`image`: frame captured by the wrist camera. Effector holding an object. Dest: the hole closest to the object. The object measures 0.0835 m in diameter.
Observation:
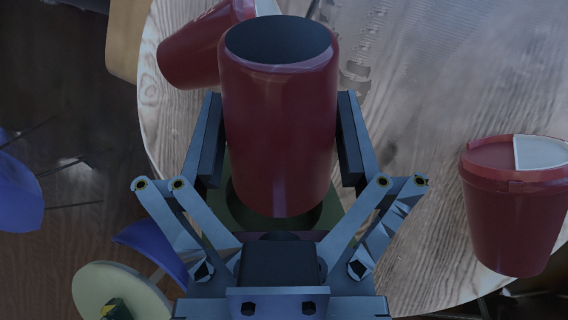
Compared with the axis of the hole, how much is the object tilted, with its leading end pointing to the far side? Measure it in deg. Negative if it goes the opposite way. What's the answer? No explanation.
6
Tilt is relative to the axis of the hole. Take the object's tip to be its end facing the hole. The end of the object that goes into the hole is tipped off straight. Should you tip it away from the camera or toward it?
toward
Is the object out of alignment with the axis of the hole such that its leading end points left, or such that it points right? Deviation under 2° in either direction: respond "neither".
Right
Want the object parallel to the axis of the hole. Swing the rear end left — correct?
No
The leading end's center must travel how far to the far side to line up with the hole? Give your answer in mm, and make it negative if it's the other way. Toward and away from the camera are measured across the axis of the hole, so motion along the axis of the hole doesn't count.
-7.8
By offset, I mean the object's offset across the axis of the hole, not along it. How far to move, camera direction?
7.8 mm toward the camera.
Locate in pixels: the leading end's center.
(281, 172)
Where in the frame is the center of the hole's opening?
(275, 193)
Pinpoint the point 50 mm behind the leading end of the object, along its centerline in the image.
(280, 129)
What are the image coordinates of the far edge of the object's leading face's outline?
(293, 137)
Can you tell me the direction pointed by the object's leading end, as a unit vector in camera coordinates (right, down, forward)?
[0.01, 0.63, 0.78]
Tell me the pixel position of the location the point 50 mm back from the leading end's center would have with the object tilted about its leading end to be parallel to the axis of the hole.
(296, 129)
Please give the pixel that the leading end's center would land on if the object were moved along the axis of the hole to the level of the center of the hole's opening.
(276, 186)
